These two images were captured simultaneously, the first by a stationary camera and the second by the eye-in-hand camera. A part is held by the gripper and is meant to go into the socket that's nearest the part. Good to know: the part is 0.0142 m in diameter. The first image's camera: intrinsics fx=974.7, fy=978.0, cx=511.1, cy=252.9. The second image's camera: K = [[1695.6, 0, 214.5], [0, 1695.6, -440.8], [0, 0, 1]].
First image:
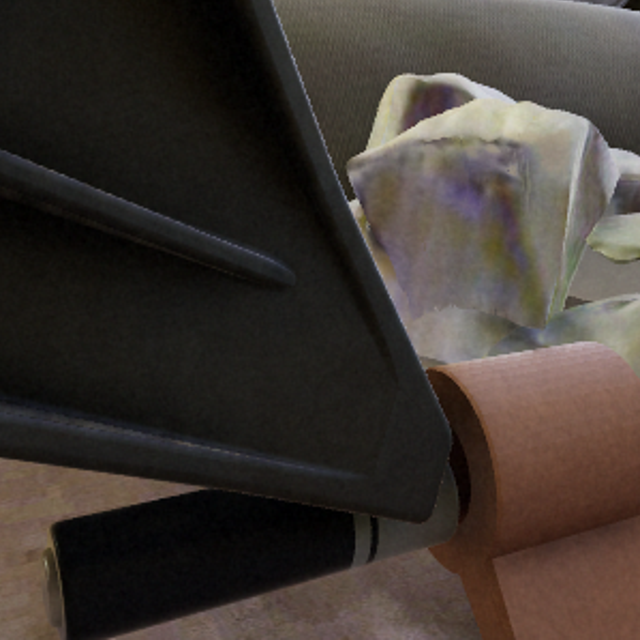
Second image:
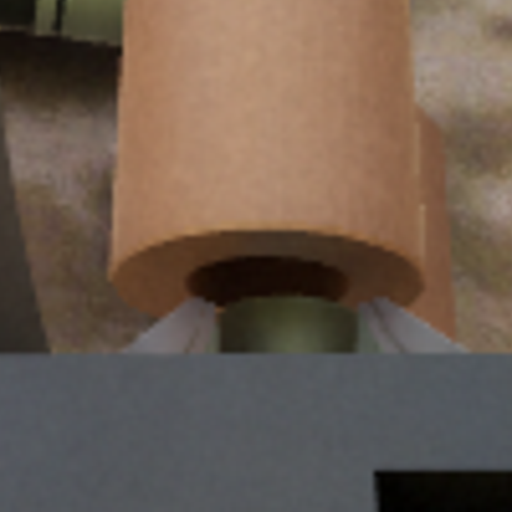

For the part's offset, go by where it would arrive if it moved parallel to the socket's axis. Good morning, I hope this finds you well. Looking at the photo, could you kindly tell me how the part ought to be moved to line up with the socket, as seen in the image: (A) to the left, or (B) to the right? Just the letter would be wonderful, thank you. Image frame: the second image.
A
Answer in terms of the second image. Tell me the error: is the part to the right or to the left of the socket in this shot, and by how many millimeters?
To the right, 1.8 millimeters
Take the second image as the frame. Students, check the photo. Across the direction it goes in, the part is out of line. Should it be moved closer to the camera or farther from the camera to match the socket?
Closer
